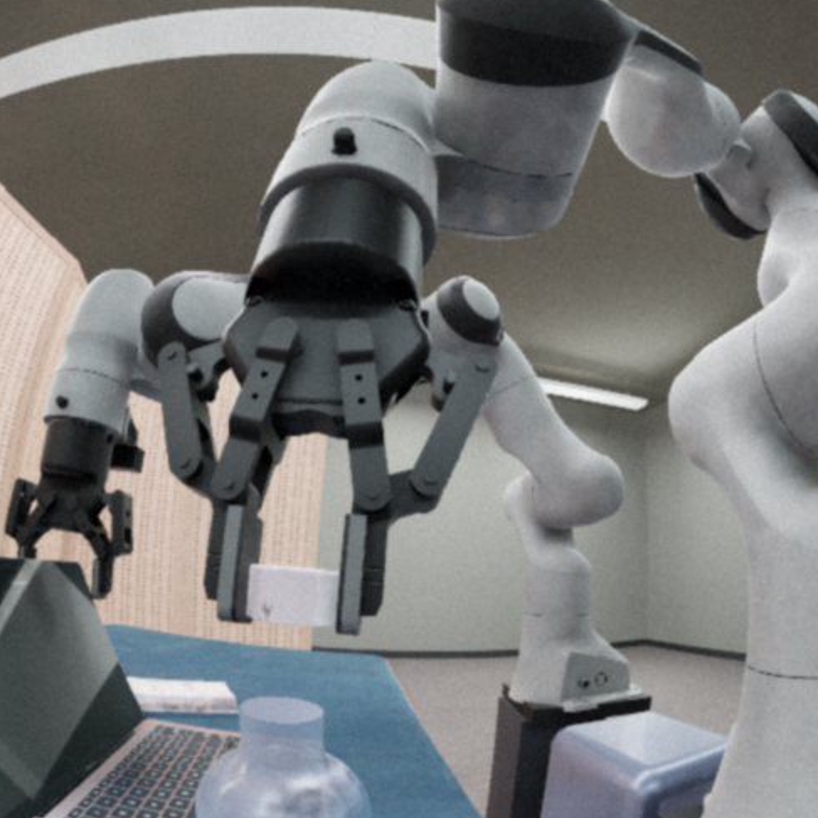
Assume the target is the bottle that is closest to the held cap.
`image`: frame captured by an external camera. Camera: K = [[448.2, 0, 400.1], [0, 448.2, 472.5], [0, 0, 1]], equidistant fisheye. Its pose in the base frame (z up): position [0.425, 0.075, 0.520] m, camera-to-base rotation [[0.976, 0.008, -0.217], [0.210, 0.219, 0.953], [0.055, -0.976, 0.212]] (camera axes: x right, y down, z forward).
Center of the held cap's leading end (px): [294, 618]
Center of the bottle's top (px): [281, 708]
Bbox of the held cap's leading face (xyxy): [246, 611, 341, 626]
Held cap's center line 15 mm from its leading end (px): [297, 574]
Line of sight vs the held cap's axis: 82°
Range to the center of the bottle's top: 14.6 cm
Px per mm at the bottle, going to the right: 3.2
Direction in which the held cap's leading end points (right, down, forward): [-0.07, 0.98, -0.20]
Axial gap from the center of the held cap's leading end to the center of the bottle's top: 27 mm
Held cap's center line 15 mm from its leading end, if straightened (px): [296, 574]
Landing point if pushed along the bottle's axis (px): [290, 695]
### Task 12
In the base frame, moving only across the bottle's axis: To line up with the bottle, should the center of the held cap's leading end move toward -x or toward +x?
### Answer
+x
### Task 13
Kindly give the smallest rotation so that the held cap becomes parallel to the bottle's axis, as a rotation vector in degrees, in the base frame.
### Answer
[0, -1, 0]
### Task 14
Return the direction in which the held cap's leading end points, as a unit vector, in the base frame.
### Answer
[-0.01, 0.01, -1.00]
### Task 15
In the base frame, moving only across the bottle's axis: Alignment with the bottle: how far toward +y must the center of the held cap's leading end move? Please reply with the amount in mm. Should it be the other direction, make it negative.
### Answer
-15
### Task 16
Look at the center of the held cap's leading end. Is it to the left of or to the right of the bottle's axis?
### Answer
Right
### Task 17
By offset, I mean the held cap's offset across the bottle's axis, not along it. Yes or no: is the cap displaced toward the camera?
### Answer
No
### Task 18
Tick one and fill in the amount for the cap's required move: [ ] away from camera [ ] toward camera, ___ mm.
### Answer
Toward camera, 15 mm
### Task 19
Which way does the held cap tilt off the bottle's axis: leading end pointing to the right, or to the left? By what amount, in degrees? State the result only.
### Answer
0°
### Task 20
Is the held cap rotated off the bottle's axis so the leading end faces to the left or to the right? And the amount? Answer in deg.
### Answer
0°
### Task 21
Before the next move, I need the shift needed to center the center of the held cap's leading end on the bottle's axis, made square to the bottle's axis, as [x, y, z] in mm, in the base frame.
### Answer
[4.1, -15.1, 0.0]
